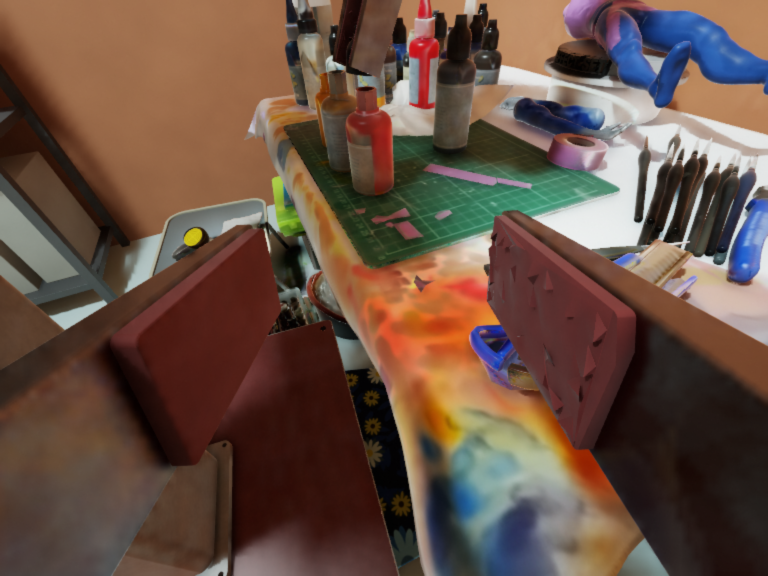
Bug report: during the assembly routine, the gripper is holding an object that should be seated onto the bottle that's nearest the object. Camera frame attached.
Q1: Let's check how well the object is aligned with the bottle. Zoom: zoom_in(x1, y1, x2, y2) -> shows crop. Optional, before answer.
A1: zoom_in(330, 20, 430, 120)
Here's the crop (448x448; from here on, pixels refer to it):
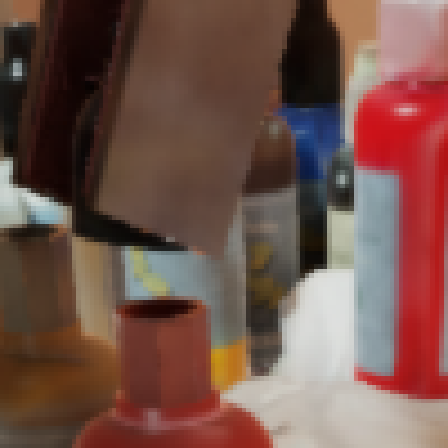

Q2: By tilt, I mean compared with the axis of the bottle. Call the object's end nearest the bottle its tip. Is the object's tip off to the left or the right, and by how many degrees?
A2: The left, 10°

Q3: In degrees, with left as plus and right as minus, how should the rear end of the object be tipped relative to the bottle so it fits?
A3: +10°

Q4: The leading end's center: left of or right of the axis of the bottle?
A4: left

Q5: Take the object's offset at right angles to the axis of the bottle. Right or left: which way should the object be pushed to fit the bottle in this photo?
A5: It should be pushed to the right.

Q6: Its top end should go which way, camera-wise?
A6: Toward the camera.

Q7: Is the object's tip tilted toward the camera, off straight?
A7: Yes.

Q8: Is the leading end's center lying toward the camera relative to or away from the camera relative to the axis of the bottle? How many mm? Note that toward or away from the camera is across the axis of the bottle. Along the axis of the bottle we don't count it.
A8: Unclear from this view: somewhere between 1 mm toward and 10 mm away. I'd look again from closer, or from another side.

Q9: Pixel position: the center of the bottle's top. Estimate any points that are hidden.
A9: (161, 308)

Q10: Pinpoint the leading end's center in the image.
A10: (130, 242)

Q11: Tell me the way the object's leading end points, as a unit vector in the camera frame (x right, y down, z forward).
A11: [-0.13, 0.79, 0.60]

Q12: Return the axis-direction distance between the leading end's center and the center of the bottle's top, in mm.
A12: 8 mm

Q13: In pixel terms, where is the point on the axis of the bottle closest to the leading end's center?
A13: (156, 251)

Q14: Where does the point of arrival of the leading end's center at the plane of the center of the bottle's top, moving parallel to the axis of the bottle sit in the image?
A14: (135, 299)
